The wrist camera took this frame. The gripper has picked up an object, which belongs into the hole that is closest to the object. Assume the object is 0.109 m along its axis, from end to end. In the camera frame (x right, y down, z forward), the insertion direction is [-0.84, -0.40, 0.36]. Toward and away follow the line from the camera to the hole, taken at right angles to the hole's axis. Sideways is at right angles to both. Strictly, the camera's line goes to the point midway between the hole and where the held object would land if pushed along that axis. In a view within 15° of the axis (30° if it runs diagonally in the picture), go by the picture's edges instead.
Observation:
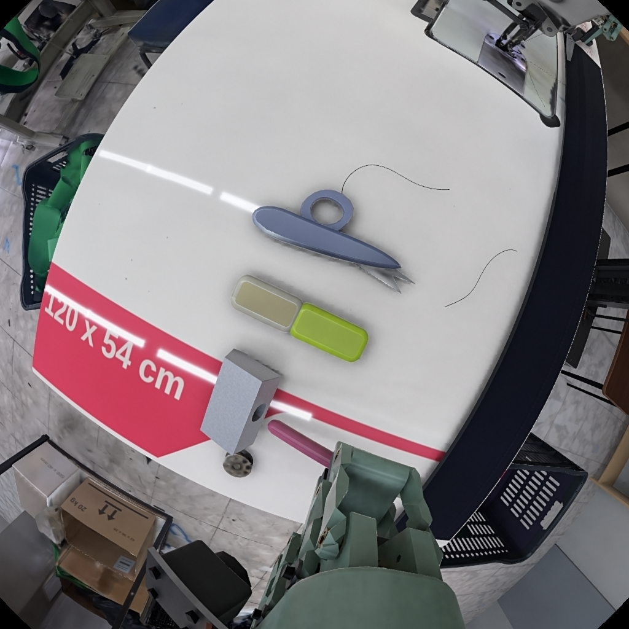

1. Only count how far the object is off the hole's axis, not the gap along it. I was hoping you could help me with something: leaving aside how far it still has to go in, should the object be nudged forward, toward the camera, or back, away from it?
back

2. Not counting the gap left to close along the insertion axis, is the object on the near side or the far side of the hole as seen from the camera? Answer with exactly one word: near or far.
near

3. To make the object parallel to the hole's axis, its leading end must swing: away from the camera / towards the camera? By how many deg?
towards, 7.1 degrees

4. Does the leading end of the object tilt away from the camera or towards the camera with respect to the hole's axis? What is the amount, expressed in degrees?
away, 7.1 degrees
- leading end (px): (269, 422)
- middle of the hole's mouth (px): (258, 412)
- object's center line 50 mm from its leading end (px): (332, 461)
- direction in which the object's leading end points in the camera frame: [-0.82, -0.33, 0.46]
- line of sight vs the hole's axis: 69.0 degrees
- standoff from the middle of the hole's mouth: 13.4 mm
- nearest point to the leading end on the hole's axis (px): (273, 422)
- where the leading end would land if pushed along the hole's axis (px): (254, 412)
